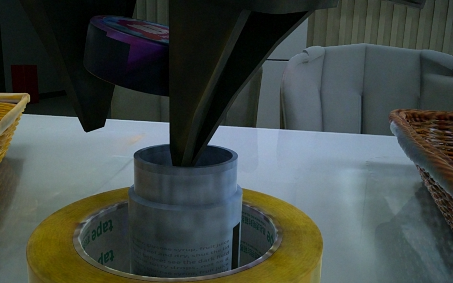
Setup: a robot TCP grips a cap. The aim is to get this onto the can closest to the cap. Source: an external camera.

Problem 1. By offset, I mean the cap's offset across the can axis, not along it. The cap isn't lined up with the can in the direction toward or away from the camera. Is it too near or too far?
Too far

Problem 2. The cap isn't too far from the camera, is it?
Yes, it is.

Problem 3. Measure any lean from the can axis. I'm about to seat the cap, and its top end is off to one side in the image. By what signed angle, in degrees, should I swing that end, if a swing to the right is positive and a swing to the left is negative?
-11°

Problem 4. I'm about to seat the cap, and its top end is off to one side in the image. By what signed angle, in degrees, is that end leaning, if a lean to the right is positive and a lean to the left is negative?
11°

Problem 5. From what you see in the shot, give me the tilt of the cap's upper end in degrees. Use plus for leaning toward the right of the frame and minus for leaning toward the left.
11°

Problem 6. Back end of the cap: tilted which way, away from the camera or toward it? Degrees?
Toward the camera, 11°

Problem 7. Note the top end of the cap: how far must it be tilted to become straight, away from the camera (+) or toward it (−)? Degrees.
11°

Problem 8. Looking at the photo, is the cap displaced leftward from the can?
Yes

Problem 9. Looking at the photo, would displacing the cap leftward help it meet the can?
No

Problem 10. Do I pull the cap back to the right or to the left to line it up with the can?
right
